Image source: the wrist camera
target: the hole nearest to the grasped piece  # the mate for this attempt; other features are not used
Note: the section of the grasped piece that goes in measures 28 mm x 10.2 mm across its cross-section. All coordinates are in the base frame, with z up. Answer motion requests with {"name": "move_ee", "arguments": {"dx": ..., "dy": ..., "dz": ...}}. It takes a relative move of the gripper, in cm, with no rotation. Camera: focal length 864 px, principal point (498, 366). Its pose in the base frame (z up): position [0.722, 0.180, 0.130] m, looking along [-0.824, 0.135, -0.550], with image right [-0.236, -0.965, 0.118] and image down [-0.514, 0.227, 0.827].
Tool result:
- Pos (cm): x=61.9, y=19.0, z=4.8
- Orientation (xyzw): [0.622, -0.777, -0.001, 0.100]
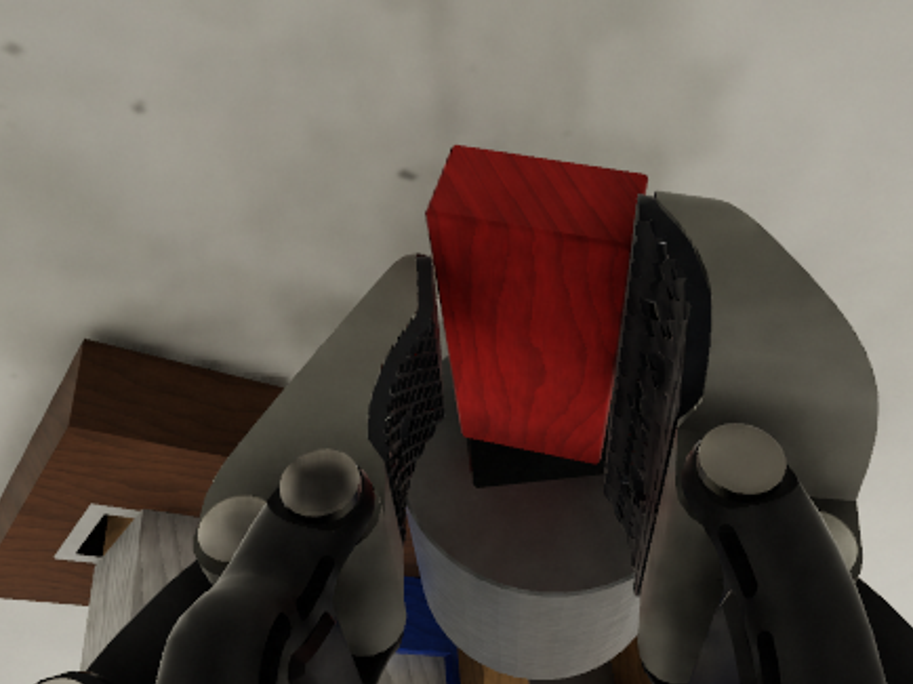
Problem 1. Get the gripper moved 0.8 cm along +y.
{"name": "move_ee", "arguments": {"dx": 0.0, "dy": 0.8, "dz": 0.0}}
